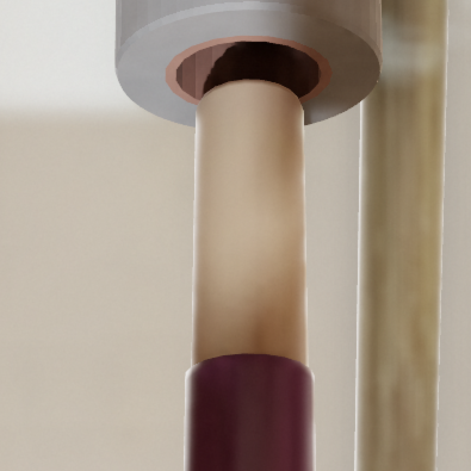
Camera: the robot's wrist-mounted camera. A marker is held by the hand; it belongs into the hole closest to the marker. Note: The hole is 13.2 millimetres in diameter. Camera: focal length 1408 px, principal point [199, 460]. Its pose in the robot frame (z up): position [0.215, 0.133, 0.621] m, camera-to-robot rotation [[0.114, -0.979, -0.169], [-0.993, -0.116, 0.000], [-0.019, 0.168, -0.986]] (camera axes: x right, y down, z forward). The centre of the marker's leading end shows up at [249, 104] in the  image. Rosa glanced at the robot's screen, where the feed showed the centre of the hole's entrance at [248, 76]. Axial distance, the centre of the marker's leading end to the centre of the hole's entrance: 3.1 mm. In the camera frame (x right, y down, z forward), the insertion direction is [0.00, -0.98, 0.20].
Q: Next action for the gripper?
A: Tilt the marker's tail end 6° to the far side, pivoting on its leading end. Then guide it straight in.
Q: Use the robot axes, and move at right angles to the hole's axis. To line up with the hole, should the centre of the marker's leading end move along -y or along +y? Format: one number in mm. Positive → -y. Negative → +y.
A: 0
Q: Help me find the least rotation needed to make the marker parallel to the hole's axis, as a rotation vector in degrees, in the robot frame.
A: [1, -6, 0]
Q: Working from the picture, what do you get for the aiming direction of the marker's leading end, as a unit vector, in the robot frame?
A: [0.88, 0.10, -0.46]
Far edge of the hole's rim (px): [248, 108]
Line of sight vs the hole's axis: 63°
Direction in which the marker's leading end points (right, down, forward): [0.01, -0.95, 0.30]
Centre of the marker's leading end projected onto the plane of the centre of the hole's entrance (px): [249, 72]
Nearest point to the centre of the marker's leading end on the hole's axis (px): [248, 108]
